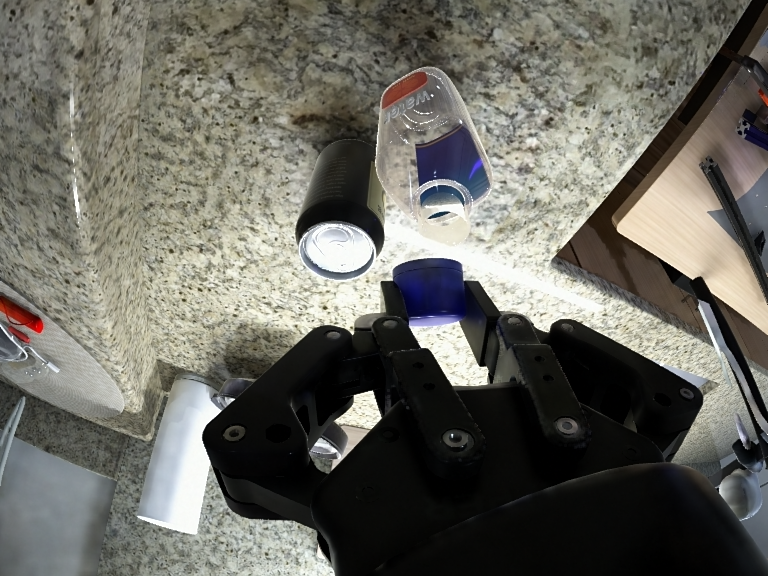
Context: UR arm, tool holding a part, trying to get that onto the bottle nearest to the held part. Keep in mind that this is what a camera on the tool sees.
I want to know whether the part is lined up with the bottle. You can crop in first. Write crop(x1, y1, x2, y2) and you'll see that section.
crop(320, 170, 480, 330)
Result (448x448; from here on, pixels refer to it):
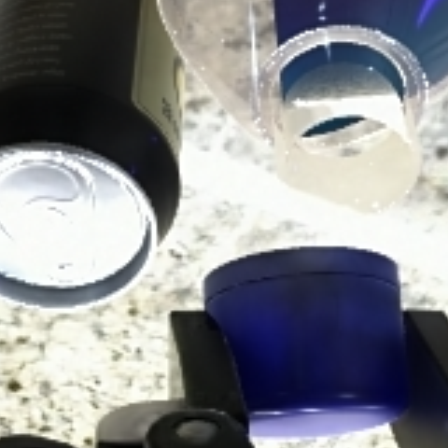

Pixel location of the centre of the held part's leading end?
(300, 276)

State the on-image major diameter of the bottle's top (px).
147 px

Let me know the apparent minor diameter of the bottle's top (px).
114 px

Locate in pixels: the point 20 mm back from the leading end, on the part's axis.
(310, 403)

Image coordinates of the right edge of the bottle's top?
(422, 158)

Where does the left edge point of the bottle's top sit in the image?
(275, 174)

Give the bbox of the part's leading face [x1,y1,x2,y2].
[201, 244, 397, 303]

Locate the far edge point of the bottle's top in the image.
(354, 221)

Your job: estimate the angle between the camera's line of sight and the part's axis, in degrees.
73 deg

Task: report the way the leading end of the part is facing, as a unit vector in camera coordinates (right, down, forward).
[-0.05, -0.97, 0.25]

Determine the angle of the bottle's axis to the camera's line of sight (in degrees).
39 deg

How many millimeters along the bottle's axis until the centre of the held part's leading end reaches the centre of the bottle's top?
25.6 mm

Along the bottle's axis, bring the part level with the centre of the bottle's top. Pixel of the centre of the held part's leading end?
(291, 172)

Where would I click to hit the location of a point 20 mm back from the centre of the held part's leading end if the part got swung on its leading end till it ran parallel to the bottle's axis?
(307, 375)

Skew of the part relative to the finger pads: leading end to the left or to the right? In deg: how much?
Left, 1 deg

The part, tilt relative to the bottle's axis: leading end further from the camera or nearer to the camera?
Nearer
